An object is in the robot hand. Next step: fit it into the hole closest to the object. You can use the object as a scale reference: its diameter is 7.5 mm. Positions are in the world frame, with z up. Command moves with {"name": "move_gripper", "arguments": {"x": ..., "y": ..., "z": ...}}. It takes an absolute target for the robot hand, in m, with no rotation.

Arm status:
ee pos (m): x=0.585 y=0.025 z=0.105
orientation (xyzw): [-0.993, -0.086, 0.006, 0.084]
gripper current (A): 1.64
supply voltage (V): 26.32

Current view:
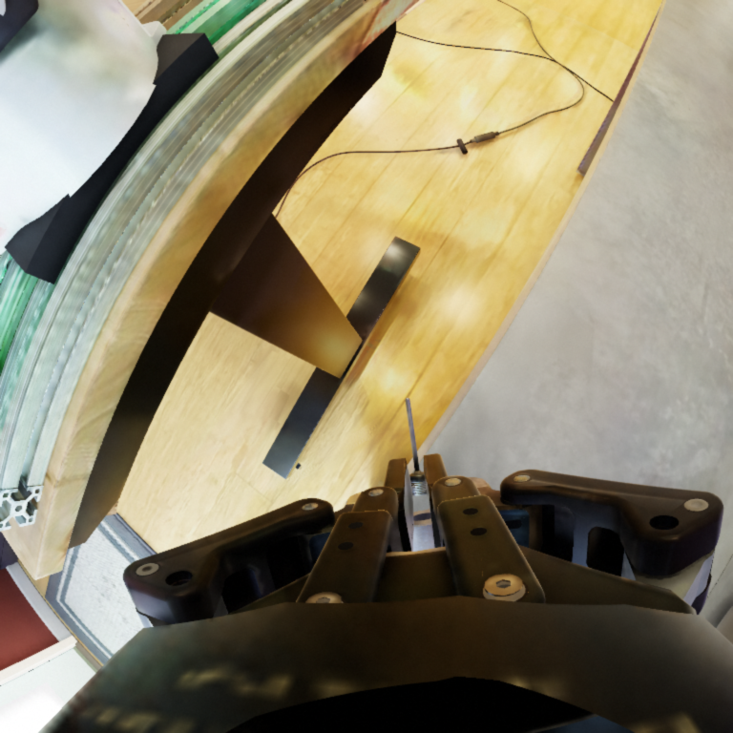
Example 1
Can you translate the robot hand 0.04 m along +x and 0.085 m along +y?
{"name": "move_gripper", "arguments": {"x": 0.625, "y": 0.110, "z": 0.105}}
